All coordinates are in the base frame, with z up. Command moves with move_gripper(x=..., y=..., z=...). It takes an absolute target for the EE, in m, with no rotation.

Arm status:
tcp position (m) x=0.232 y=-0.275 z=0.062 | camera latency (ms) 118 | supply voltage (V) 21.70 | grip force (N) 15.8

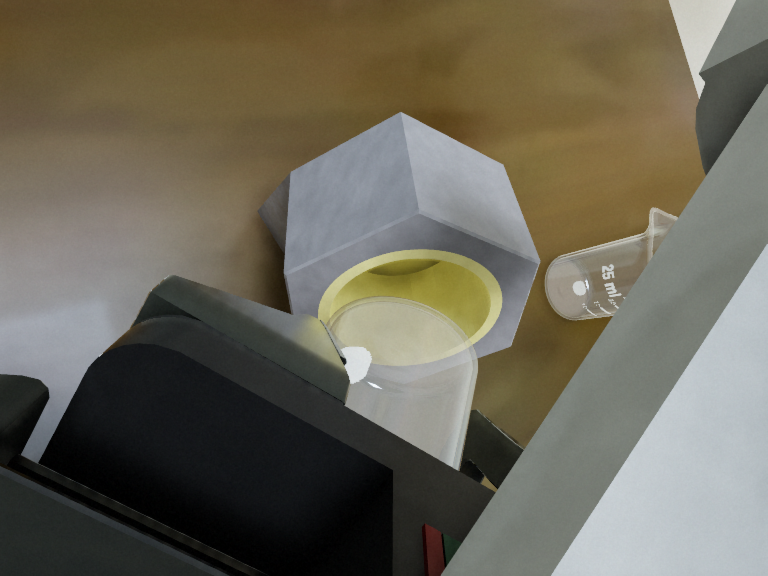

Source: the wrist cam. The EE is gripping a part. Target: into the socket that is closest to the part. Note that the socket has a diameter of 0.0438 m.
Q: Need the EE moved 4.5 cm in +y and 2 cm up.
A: move_gripper(x=0.232, y=-0.230, z=0.082)
